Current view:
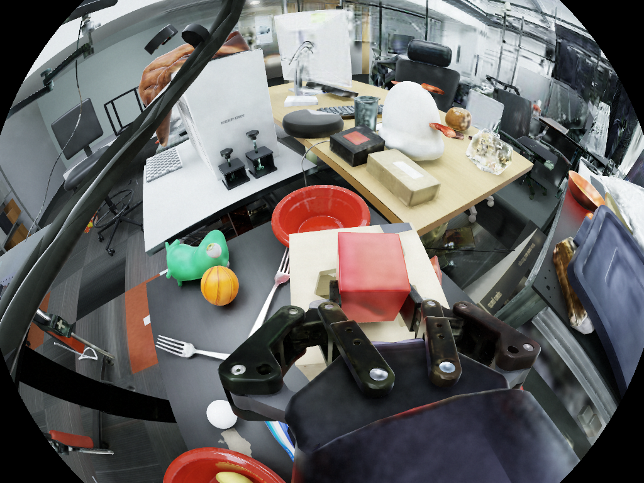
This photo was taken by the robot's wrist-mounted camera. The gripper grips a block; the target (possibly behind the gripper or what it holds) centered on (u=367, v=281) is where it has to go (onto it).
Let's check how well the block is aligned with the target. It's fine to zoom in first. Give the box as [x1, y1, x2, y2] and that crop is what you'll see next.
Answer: [190, 150, 500, 460]
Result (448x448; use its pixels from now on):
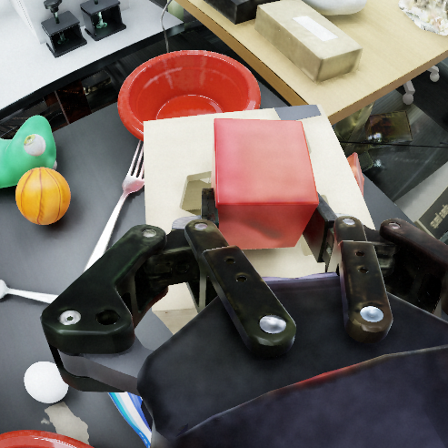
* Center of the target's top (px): (256, 189)
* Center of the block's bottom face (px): (251, 210)
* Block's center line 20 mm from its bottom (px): (255, 193)
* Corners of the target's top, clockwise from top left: (142, 120), (320, 102), (390, 267), (150, 313)
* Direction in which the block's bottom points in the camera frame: [0.05, 0.62, 0.78]
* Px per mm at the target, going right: 1.5
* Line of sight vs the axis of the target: 32.3°
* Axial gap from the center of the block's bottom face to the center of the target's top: 14 mm
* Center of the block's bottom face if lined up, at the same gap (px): (258, 176)
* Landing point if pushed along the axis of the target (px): (249, 221)

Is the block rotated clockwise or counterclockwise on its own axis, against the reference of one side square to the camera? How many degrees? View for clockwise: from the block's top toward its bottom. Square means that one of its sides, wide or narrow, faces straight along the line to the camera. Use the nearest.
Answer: 16.2° counterclockwise

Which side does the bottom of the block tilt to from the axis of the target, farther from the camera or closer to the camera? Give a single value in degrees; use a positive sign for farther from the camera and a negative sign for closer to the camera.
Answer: 2.6

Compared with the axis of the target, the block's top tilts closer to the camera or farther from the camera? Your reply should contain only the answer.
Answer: Closer

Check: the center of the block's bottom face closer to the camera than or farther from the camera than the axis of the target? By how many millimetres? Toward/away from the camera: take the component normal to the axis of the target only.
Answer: 24 mm closer

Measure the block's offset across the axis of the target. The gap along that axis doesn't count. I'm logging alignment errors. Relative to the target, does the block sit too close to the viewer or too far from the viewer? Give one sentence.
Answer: It sits too close to the viewer.

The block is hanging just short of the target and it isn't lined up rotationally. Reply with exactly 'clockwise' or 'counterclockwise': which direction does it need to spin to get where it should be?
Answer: counterclockwise

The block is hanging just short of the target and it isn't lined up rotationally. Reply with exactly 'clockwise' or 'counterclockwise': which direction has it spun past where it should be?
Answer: clockwise
